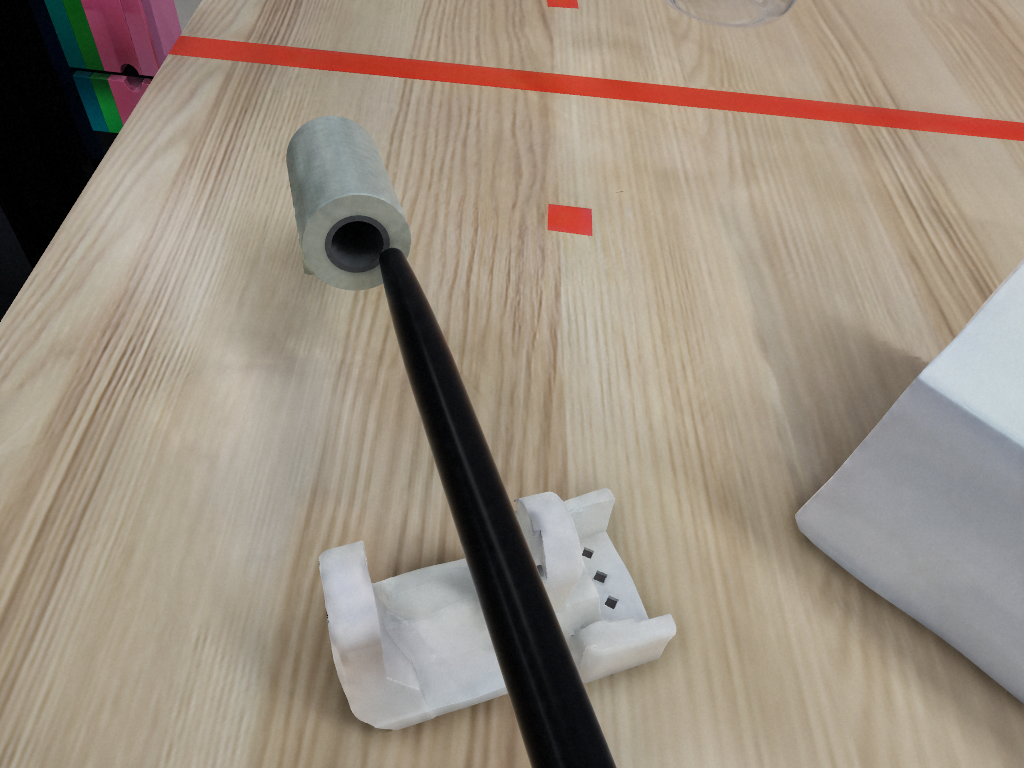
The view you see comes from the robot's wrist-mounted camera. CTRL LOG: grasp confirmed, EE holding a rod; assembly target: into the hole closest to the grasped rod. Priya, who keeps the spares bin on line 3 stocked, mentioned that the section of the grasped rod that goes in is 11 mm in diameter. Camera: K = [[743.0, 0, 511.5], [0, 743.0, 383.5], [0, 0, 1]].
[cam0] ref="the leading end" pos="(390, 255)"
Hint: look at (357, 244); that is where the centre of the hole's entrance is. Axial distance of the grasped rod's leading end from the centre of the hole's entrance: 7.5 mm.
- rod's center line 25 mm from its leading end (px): (407, 304)
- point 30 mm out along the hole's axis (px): (373, 300)
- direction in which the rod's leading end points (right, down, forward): [-0.30, -0.64, 0.71]
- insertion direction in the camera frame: [-0.29, -0.62, 0.73]
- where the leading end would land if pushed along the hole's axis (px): (386, 242)
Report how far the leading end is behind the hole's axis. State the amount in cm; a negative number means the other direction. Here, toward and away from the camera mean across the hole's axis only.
0.18
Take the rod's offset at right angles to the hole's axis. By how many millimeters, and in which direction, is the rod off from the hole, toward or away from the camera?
1.8 mm away from the camera
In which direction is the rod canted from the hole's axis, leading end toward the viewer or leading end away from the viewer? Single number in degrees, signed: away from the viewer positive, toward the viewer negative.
-1
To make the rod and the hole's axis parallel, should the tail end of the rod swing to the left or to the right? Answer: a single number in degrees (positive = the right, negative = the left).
0
